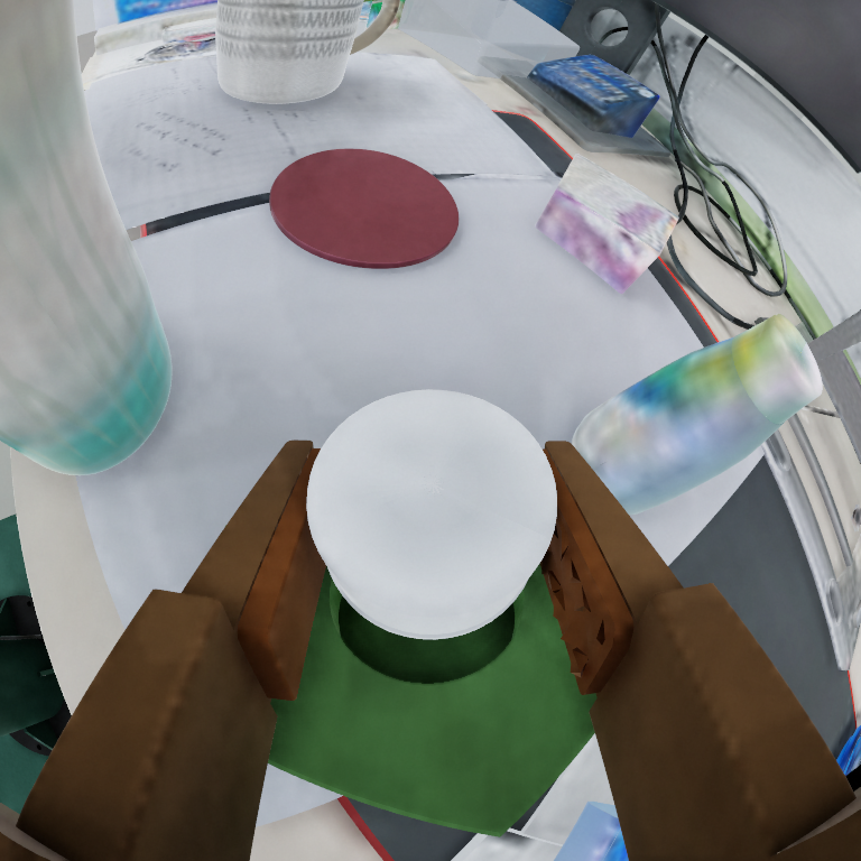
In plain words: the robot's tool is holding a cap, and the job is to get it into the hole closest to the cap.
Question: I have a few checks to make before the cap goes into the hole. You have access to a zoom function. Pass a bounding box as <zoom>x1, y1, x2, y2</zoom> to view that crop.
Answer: <zoom>280, 390, 650, 760</zoom>
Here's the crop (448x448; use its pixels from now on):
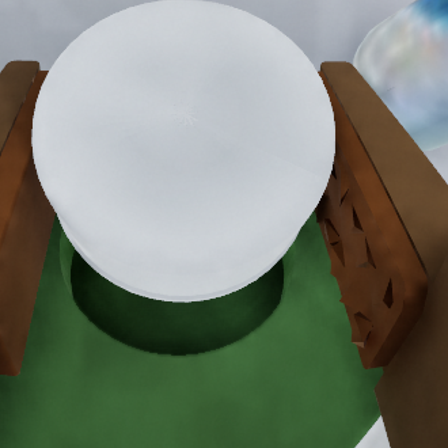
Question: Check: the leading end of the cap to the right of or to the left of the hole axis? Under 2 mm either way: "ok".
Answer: ok
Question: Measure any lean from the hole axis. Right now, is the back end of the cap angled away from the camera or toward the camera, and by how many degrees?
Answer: Toward the camera, 14 degrees
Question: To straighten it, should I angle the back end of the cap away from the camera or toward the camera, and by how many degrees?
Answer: Away from the camera, 14 degrees
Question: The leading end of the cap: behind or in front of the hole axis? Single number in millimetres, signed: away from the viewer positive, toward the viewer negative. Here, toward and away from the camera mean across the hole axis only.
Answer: 1
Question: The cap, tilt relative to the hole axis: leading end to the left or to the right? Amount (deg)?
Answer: 1° left
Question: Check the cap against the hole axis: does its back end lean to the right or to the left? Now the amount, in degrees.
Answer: 1° right
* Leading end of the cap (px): (181, 175)
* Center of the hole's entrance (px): (177, 241)
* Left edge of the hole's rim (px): (60, 237)
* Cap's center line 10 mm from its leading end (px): (183, 141)
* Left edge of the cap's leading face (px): (55, 171)
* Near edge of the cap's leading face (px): (180, 302)
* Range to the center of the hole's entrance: 7.6 cm
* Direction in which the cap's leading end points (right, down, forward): [-0.02, 0.57, 0.82]
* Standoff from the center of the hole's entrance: 16 mm
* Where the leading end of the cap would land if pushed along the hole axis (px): (180, 238)
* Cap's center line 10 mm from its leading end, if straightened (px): (182, 121)
